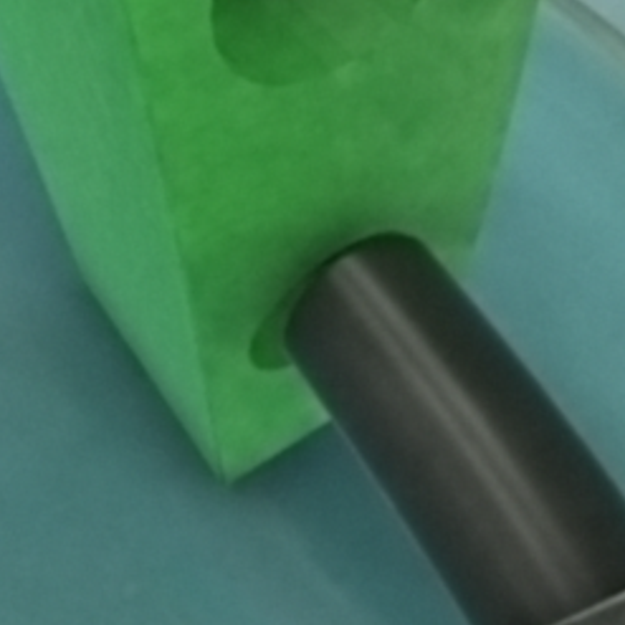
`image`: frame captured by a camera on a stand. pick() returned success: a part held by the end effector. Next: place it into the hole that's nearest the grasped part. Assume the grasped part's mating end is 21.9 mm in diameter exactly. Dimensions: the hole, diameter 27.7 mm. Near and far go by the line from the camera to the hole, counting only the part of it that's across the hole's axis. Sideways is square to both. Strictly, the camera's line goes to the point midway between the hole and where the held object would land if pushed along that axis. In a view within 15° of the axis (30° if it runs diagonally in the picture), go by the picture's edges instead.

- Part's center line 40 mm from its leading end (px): [551, 567]
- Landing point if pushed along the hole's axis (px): [325, 262]
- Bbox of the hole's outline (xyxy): [249, 231, 412, 370]
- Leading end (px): [354, 298]
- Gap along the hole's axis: 6.1 mm
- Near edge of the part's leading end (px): [326, 261]
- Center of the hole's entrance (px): [332, 303]
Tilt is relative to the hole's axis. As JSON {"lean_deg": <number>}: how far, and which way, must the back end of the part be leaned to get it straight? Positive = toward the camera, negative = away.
{"lean_deg": -8}
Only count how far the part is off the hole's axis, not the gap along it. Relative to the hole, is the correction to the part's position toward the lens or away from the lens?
Away from the lens
